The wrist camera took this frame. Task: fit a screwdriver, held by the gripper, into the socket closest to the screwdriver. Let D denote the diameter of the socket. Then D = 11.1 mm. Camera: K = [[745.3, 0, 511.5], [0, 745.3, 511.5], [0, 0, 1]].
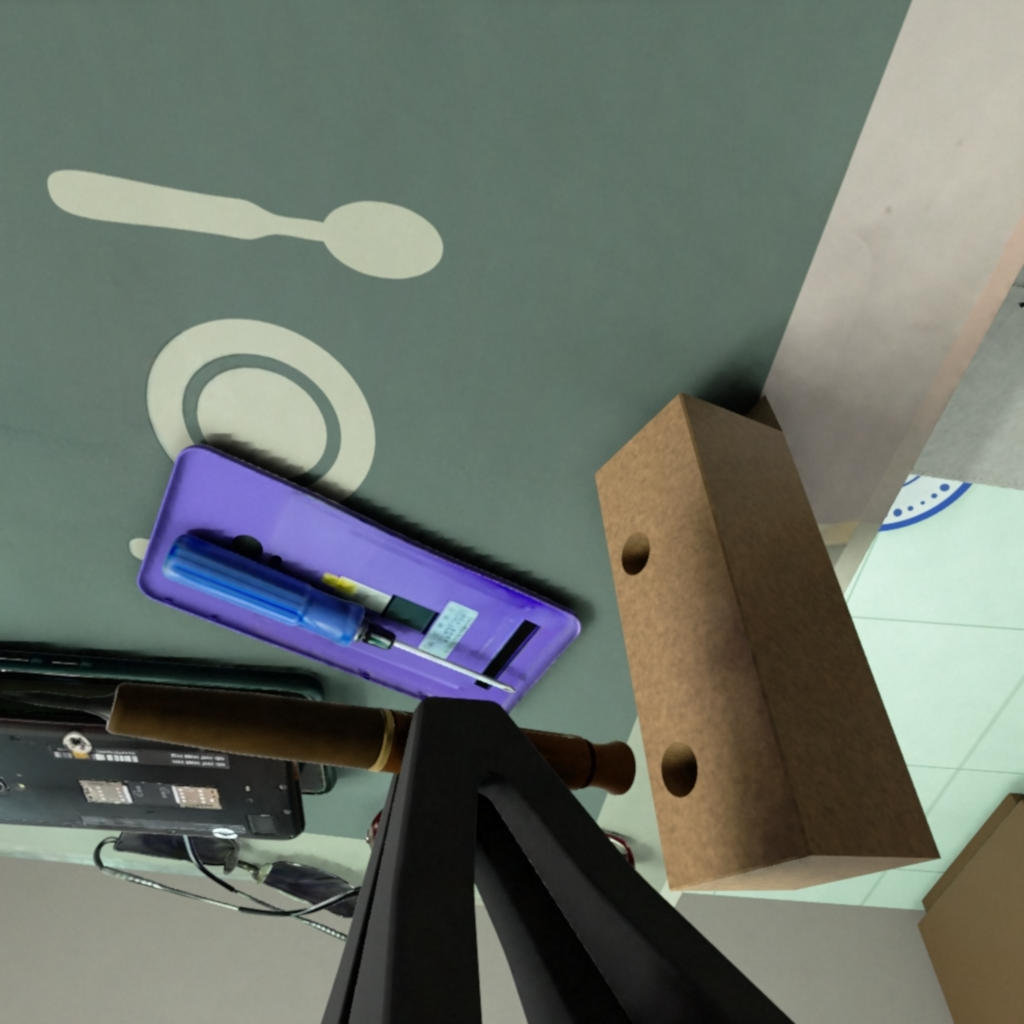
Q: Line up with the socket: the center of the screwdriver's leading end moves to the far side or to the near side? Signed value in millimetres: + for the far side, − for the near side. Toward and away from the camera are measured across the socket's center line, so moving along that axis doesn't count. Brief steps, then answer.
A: Leading end at (621, 768), socket at (678, 769)
Gap along the axis ≈ 22.5 mm
Pushed straight in, it lands at (711, 776)
Its miss has a component of 32.8 px to the near side
Scale that way ≈ 3.49 px/mm
Offset = 32.8 / 3.49 = 9.4 mm
So: 9.4

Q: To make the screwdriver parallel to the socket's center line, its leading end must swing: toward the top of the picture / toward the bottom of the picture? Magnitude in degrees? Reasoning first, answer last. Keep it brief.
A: Leading end at (621, 768)
50 mm back along its center line: (364, 737)
If it were straight, that would be at (362, 745)
The difference has a component of 8.6 px toward the top of the picture
At about 6.86 px/mm, that's 8.6 / 6.86 = 1.3 mm
Its back end leans asin(1.3 / 50) = 1° that way, so its leading end points toward the bottom of the picture
So: up, 1°

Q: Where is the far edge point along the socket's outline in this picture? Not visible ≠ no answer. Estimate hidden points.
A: (661, 767)

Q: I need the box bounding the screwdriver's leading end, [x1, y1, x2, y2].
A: [605, 741, 638, 796]

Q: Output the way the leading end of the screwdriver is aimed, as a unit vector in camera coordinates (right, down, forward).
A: [0.86, 0.25, 0.45]
